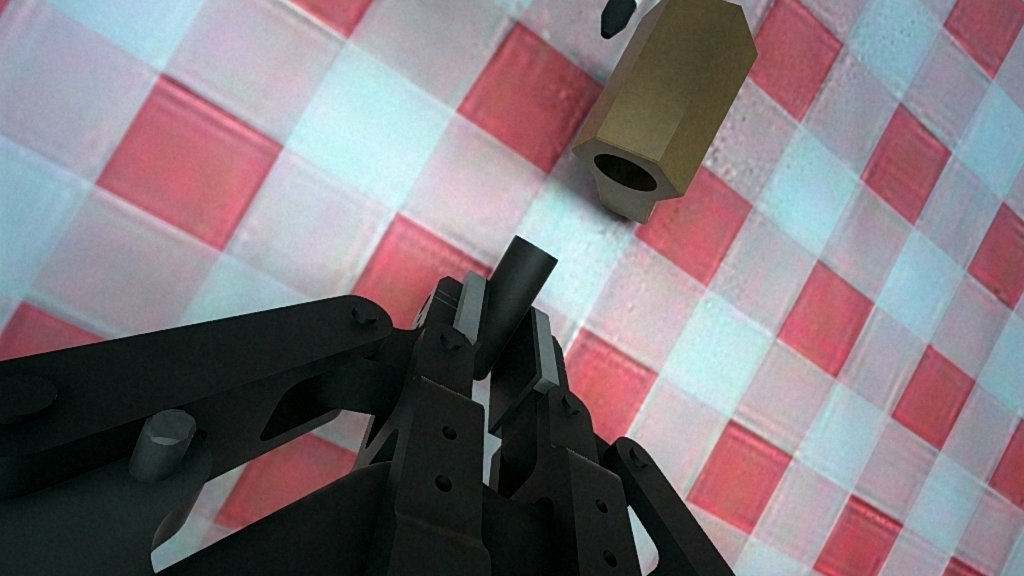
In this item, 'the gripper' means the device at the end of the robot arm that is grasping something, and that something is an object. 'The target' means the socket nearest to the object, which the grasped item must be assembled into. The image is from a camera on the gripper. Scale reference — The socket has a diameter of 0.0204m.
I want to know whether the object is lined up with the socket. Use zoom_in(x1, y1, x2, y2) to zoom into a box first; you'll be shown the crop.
zoom_in(410, 50, 740, 380)
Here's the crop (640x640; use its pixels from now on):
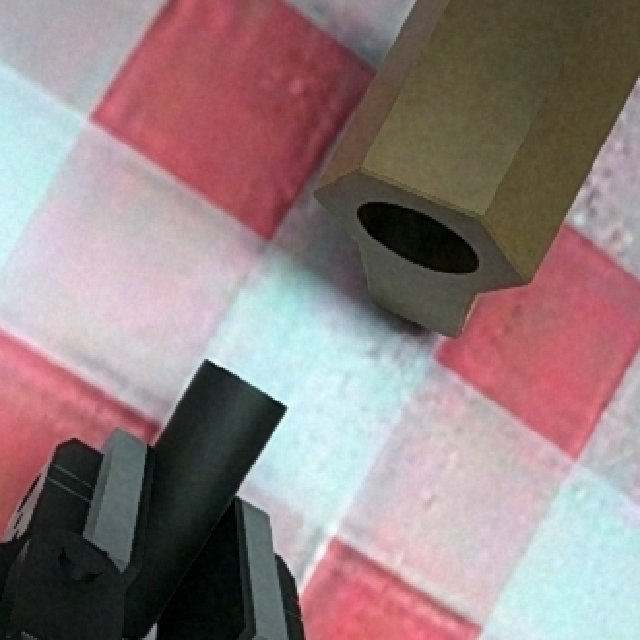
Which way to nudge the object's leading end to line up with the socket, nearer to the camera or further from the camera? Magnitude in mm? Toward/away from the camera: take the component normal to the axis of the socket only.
1.1 mm further
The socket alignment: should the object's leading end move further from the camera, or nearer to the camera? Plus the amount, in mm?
1.1 mm further
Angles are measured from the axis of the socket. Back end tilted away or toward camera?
away
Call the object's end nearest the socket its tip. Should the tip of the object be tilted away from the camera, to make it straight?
Yes
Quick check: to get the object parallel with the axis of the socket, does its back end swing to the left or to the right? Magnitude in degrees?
2.9° right
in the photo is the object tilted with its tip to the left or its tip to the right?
right
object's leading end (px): [246, 383]
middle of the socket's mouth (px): [416, 239]
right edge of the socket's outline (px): [476, 270]
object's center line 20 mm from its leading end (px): [179, 495]
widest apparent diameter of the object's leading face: 98 px
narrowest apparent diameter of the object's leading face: 3 px
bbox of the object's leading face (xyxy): [204, 357, 288, 408]
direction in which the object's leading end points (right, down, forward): [0.51, -0.86, -0.07]
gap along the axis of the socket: 32.0 mm
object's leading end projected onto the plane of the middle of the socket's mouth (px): [344, 199]
